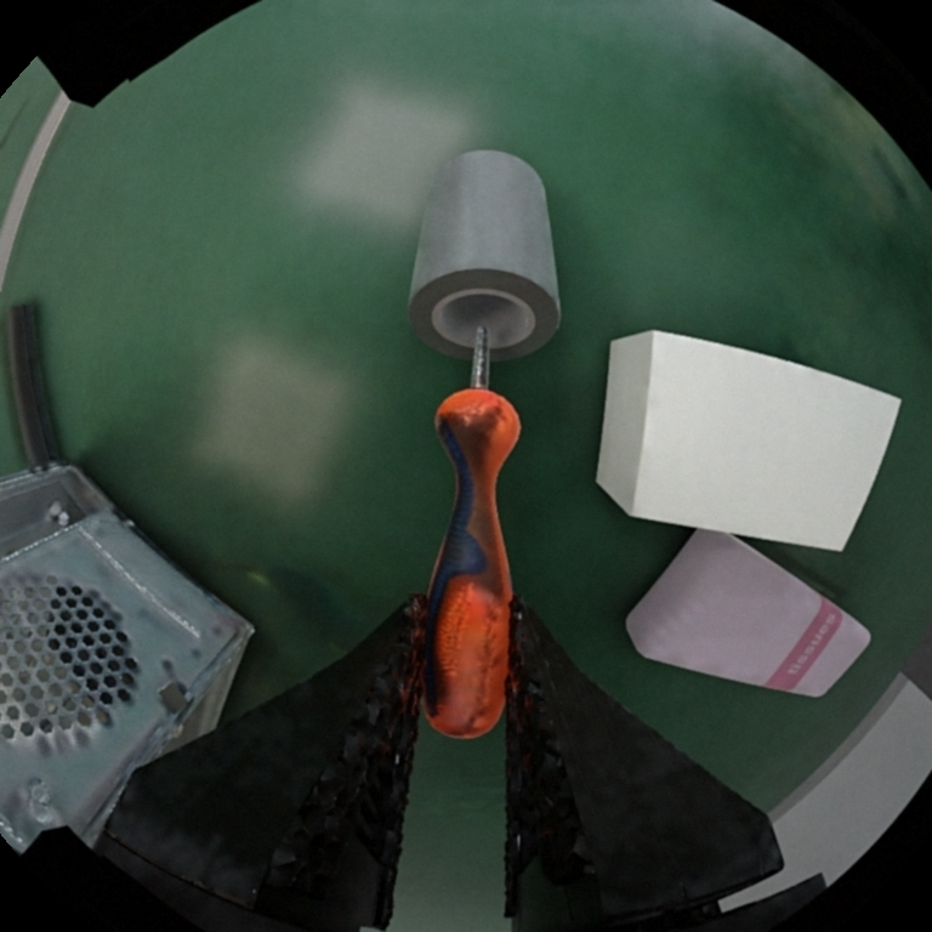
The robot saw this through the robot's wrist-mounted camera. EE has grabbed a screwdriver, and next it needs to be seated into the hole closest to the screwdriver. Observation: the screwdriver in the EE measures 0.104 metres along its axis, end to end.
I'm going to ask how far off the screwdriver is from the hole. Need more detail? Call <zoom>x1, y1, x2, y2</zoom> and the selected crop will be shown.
<zoom>250, 250, 670, 670</zoom>
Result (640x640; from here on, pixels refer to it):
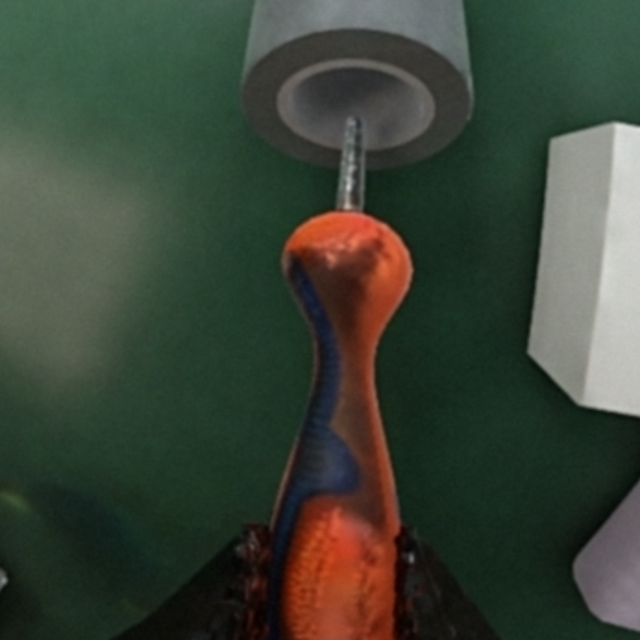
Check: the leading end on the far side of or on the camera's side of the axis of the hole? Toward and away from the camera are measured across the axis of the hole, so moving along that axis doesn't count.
Far side
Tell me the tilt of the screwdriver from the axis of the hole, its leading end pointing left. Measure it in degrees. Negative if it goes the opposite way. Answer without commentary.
-1
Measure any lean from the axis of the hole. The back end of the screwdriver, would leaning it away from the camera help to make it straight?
No
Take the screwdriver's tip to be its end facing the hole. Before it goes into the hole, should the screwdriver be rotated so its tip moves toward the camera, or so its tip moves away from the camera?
It should be rotated so its tip moves away from the camera.
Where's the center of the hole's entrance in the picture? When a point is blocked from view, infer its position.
[355, 109]
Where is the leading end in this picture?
[355, 119]
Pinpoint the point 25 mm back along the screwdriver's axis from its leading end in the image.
[348, 269]
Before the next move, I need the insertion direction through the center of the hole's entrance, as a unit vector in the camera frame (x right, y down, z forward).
[0.05, -0.95, 0.31]
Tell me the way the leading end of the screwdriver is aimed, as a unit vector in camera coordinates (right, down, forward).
[0.05, -1.00, 0.06]
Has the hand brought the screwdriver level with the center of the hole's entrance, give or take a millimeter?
Yes
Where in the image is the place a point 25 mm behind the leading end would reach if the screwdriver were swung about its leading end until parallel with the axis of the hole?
[351, 256]
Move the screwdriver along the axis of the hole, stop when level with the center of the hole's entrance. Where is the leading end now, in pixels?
[355, 118]
